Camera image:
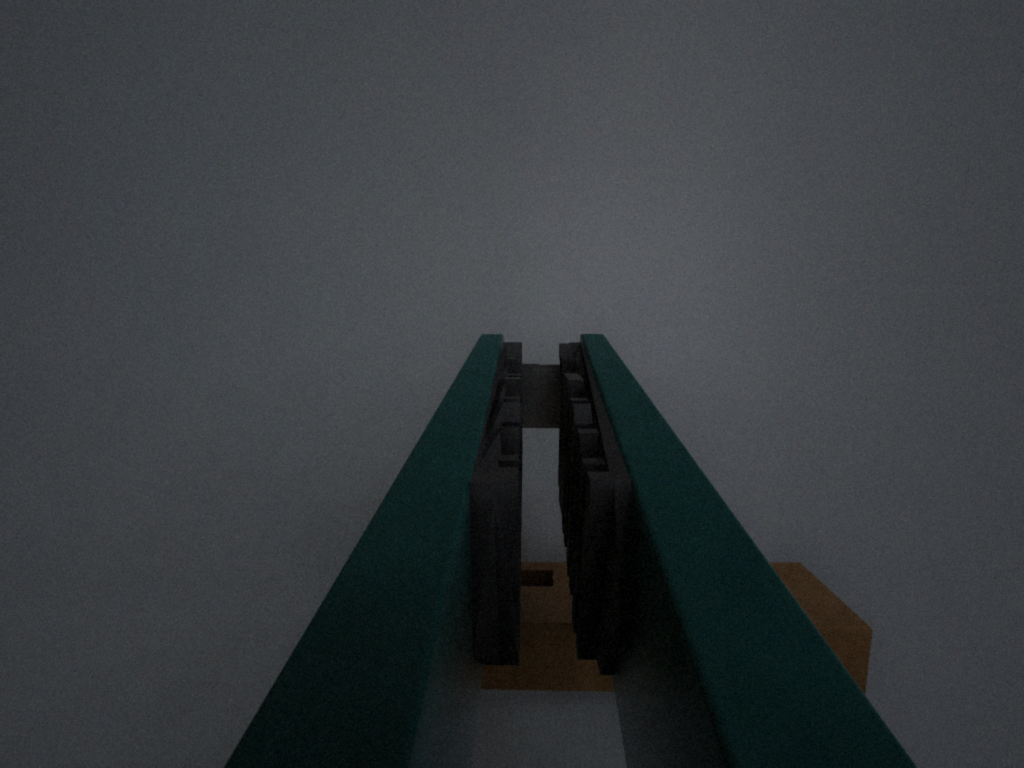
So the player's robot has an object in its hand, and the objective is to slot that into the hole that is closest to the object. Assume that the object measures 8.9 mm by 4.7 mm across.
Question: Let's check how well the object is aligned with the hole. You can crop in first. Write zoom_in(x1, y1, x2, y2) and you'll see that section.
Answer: zoom_in(340, 340, 750, 750)
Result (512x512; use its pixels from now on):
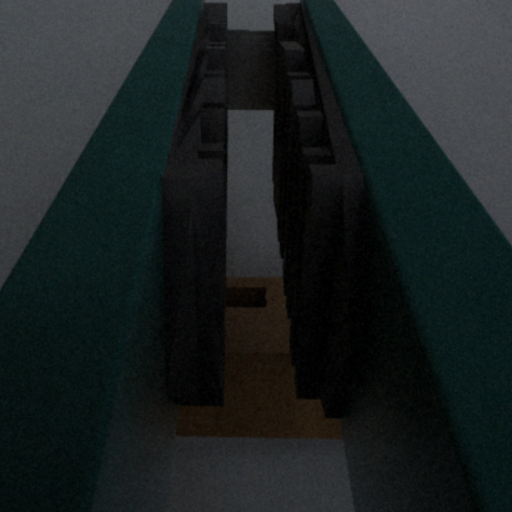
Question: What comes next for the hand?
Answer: Tilt the object's tail end 16 degrees away from the viewer, pivoting on its leading end. Move the object 2.4 mm to the left and 2.1 mm toward the viewer. Then push it straight in.
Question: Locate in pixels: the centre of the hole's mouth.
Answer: [236, 297]
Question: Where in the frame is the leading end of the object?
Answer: [247, 102]
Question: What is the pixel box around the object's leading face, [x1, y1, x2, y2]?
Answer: [219, 95, 276, 110]
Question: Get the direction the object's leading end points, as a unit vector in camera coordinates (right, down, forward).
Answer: [0.02, 0.91, 0.42]
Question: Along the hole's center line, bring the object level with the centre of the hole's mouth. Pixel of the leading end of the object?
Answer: [250, 289]
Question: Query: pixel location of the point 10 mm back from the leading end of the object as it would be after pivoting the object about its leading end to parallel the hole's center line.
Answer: [247, 41]
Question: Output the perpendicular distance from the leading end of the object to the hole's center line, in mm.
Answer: 3.2
